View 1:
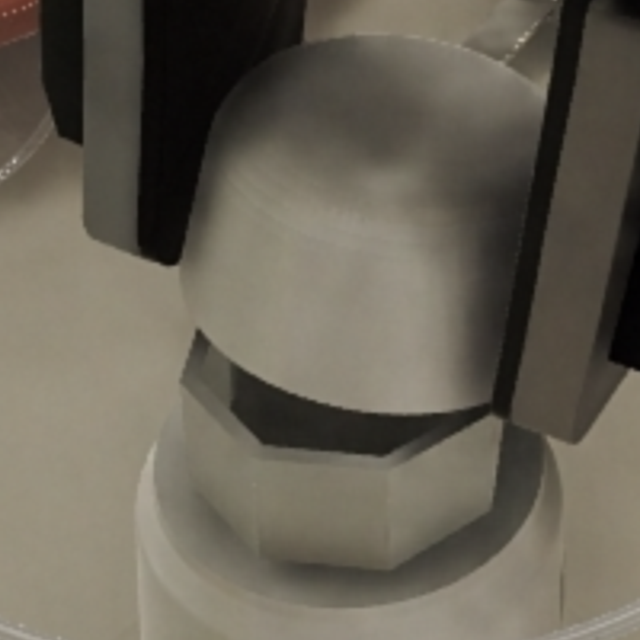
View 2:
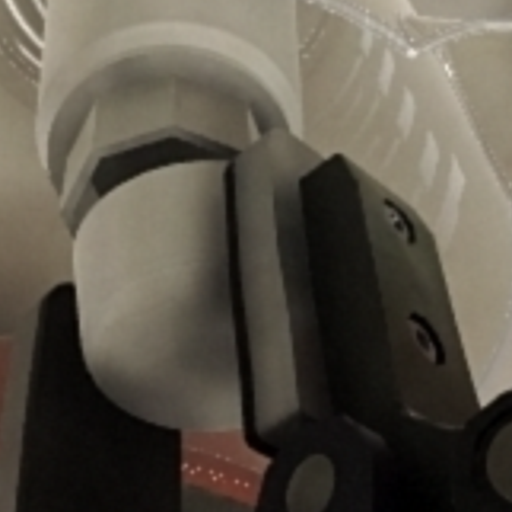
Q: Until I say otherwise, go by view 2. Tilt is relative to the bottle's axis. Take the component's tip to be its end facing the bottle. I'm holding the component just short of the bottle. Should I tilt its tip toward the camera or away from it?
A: Away from the camera.

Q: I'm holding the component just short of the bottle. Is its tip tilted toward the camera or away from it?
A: Toward the camera.

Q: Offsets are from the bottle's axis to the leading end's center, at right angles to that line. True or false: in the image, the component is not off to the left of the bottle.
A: True

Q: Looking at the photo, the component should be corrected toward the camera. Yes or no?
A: Yes

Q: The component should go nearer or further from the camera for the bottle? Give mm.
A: Nearer, 4.3 mm.
